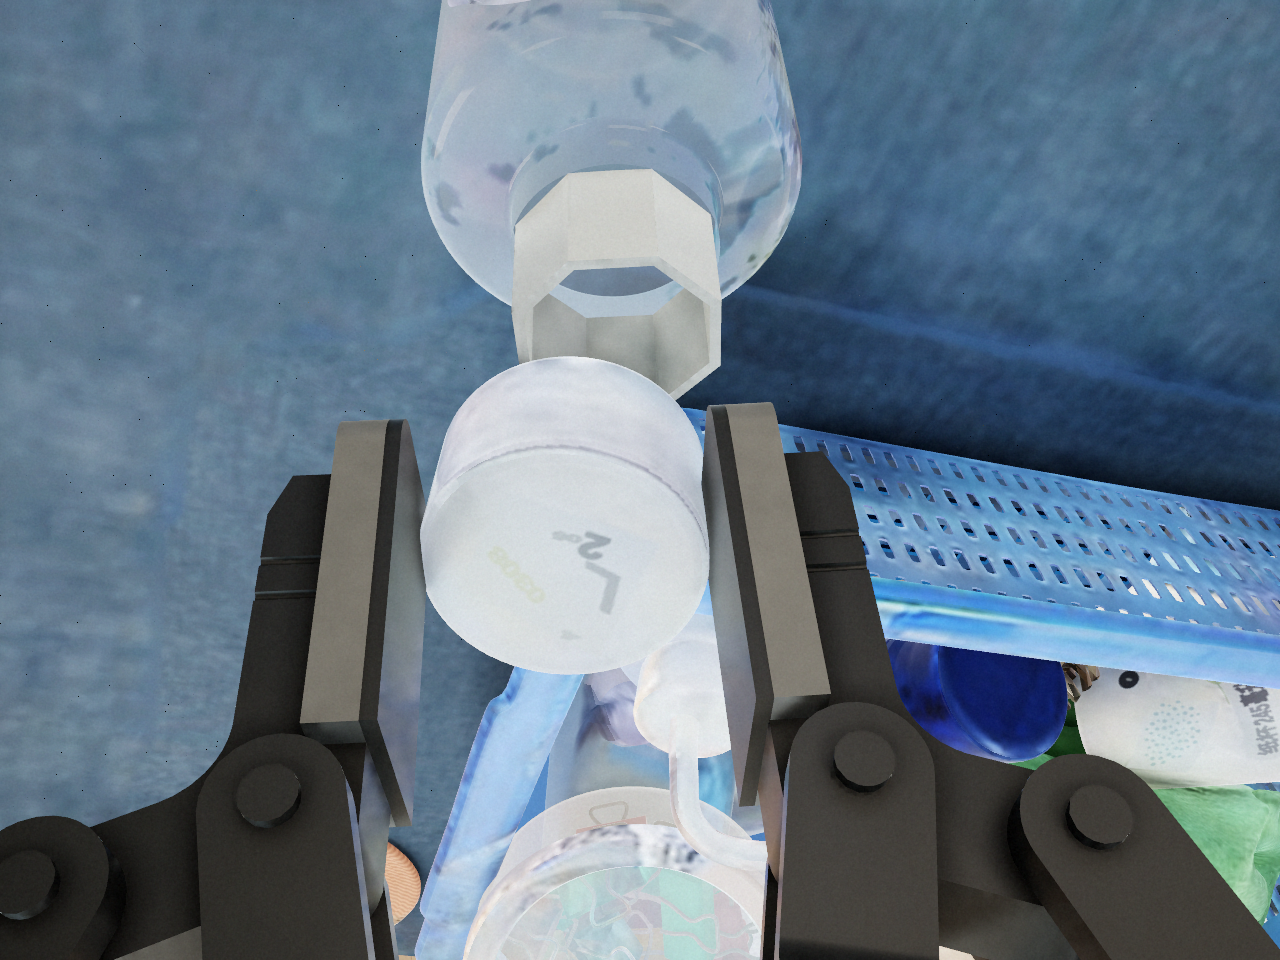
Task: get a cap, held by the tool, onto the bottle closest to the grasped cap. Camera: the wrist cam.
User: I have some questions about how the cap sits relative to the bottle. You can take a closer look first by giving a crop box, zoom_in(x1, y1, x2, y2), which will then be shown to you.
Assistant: zoom_in(230, 120, 890, 780)
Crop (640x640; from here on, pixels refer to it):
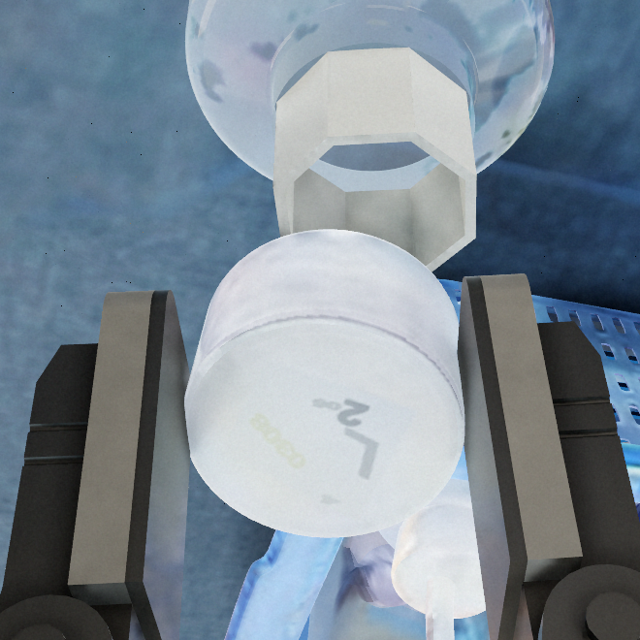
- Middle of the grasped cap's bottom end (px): [333, 336]
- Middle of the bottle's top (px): [375, 214]
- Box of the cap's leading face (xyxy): [207, 225, 459, 435]
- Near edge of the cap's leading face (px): [330, 224]
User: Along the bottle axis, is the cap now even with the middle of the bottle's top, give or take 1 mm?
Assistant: No
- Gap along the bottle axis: 10 mm
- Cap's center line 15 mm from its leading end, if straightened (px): [334, 426]
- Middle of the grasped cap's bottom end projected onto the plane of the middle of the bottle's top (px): [332, 282]
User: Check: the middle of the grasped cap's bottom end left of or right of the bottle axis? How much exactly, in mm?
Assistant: Left, 6 mm
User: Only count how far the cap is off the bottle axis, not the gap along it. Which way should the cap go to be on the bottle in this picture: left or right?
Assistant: right
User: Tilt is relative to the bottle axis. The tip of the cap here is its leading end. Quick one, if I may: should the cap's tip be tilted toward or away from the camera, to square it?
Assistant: Toward
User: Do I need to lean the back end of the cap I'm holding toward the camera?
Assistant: No.
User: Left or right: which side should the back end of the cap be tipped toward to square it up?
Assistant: Right
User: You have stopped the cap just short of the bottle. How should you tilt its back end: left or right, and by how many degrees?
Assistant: Right, 3°
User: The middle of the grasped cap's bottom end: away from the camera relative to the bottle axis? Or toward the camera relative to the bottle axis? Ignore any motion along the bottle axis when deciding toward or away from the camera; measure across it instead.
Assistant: Away
